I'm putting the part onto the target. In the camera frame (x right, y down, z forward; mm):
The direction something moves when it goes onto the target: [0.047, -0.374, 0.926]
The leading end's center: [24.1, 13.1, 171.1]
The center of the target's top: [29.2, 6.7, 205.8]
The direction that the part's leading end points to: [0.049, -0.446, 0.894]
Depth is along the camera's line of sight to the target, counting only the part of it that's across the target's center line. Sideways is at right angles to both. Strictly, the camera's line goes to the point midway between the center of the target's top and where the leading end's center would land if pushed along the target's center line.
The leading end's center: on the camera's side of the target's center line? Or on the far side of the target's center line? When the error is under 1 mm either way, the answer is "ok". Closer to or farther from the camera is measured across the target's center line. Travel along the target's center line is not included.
Camera's side

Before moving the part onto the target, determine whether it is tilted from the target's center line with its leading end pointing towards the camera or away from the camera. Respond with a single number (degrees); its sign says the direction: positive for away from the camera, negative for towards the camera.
-4

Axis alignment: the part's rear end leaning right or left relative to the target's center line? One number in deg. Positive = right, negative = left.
-1

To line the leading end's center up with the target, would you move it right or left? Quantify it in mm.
Right, 1.8 mm
